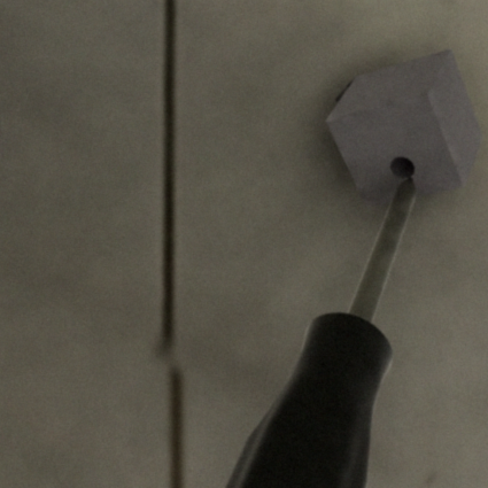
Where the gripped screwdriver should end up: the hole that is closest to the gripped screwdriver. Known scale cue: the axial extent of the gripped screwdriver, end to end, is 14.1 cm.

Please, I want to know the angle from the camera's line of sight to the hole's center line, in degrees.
34.5
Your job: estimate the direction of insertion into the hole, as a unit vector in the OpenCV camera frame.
[0.28, -0.61, 0.74]
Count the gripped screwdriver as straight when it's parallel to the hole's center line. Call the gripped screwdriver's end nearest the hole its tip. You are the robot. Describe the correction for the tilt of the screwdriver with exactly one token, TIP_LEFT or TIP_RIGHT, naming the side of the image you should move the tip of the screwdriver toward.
TIP_RIGHT
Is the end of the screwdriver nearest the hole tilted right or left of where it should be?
left
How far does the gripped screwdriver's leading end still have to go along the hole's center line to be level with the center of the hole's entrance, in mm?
3 mm
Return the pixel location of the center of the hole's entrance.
(402, 167)
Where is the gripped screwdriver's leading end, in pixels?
(410, 179)
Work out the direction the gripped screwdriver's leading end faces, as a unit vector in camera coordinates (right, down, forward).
[0.23, -0.58, 0.78]
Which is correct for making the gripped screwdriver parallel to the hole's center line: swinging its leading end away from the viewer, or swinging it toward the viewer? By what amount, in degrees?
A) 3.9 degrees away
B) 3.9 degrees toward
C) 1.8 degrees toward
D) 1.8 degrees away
B
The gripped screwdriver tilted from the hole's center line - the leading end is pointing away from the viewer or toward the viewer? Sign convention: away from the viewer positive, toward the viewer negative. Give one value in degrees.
+3.9
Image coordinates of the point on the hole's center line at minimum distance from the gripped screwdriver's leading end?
(399, 174)
